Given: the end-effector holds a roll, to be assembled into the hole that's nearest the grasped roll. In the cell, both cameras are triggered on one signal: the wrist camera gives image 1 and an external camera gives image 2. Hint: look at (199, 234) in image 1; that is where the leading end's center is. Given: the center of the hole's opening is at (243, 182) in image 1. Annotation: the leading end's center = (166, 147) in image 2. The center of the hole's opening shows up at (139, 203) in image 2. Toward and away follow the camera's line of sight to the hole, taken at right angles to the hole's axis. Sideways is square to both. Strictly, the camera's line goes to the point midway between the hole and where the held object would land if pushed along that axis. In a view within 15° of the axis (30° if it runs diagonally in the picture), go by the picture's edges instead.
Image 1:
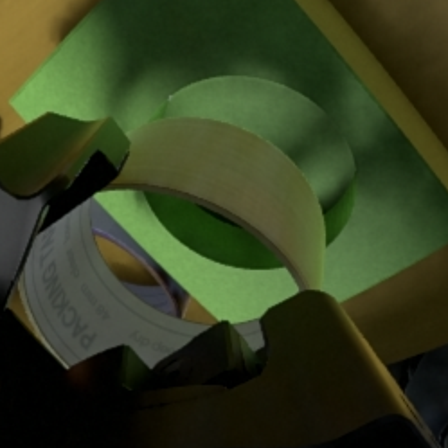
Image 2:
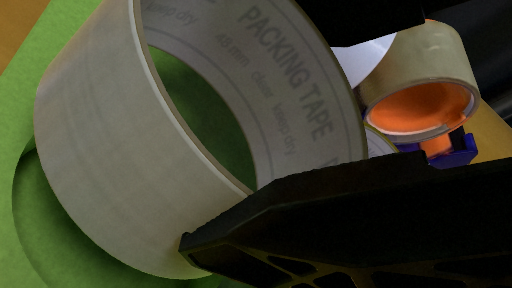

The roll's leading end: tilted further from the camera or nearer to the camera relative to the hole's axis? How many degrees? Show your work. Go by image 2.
If it were straight, the roll would be seen about 41° from end-on
It's seen about 45° from end-on
Its rear end leans 45 - 41 = 4° further from the camera, so its leading end points nearer to the camera
Answer: 4 deg nearer
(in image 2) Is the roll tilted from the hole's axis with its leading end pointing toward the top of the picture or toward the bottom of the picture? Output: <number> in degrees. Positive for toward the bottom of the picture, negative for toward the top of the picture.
-4
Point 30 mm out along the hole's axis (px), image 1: (223, 229)
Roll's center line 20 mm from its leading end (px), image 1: (182, 269)
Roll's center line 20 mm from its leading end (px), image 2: (208, 117)
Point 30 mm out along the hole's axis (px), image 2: (184, 168)
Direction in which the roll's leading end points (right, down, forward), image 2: [-0.69, 0.43, 0.58]
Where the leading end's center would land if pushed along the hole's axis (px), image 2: (122, 186)
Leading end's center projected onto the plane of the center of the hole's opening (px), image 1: (222, 186)
